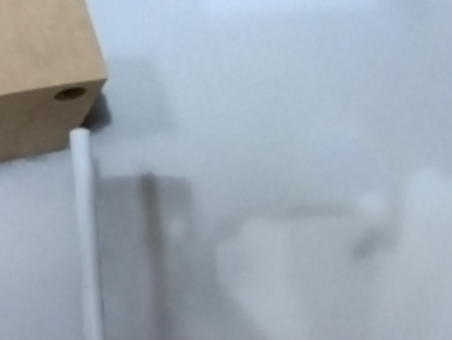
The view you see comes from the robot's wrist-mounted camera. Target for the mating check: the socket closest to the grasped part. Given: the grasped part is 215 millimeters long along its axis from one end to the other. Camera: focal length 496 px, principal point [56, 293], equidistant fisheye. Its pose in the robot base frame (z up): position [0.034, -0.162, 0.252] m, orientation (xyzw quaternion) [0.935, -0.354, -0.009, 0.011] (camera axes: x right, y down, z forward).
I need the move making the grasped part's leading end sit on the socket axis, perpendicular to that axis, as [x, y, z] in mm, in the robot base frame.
[-0.4, 0.2, 6.4]

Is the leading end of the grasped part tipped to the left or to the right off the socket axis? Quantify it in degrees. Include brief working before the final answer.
Leading end at [79, 132]
50 mm back along its center line: [89, 266]
If it were straight, that would be at [113, 263]
The difference has a component of 23.8 px to the left
At about 2.8 px/mm, that's 23.8 / 2.8 = 8.5 mm
Its rear end leans asin(8.5 / 50) = 10° that way, so its leading end points to the right
Final answer: Right, 10 degrees

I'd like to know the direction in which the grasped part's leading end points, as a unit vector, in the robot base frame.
[0.62, 0.78, -0.07]

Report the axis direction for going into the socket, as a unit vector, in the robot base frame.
[0.47, 0.88, 0.00]

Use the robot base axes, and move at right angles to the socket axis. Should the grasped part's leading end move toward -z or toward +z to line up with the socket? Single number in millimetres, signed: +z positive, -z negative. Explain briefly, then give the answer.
Move to the right ≈ 0.2 mm, along [0.88, -0.47, 0.11]
Move away from the viewer ≈ -6.5 mm, along [0.10, -0.05, -0.99]
z: 0.2 × 0.11 + -6.5 × -0.99 = 6.5 mm
Final answer: 6.5

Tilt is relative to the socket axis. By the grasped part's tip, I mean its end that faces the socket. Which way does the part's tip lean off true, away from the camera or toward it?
Away

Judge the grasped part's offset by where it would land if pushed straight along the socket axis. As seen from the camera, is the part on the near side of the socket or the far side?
far

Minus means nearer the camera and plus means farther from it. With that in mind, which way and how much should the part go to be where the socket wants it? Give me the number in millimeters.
-6.5 mm
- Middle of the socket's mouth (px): [70, 94]
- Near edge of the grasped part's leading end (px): [79, 128]
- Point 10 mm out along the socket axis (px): [76, 118]
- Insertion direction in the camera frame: [-0.23, -0.97, -0.02]
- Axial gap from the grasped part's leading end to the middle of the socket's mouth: 13.4 mm
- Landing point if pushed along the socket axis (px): [71, 99]
